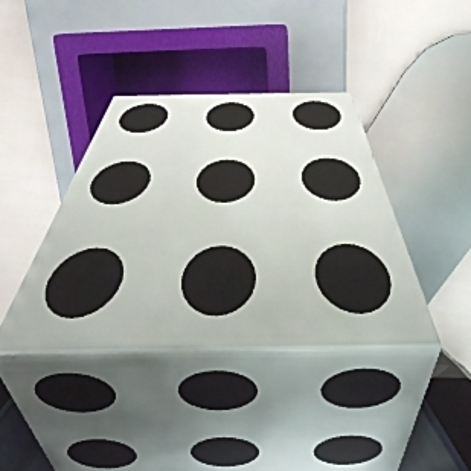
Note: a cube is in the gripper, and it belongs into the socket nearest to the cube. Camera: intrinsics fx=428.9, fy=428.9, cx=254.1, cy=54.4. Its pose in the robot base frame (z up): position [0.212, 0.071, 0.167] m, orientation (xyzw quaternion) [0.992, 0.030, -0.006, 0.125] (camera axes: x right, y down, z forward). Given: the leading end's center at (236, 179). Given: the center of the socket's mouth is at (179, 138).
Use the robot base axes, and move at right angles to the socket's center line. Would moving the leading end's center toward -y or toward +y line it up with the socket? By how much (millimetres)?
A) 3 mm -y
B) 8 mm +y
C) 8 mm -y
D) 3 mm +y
A
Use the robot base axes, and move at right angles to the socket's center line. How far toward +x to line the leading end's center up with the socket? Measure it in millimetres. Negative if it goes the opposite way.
-21
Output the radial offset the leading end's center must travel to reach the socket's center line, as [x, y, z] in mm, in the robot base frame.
[-20.6, -2.6, 0.0]
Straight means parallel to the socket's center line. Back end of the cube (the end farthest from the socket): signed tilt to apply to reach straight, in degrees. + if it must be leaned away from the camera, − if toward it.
-14°
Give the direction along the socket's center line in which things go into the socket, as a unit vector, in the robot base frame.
[0.00, 0.00, -1.00]
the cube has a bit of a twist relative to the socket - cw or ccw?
cw
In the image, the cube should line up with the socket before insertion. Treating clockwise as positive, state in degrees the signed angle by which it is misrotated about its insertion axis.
+2°
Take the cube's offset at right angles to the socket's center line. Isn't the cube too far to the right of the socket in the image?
Yes
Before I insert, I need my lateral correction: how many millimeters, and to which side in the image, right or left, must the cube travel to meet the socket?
20 mm, left
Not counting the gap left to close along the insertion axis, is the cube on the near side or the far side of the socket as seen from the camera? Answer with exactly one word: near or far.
near
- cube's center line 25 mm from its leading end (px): (232, 263)
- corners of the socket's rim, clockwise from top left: (76, 54), (266, 46), (273, 214), (102, 220)
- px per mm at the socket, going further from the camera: 2.7
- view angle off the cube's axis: 45 degrees
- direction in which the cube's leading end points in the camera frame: [-0.01, -0.48, 0.88]
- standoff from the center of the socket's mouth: 28 mm
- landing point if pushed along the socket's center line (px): (241, 134)
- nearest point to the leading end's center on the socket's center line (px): (160, 183)
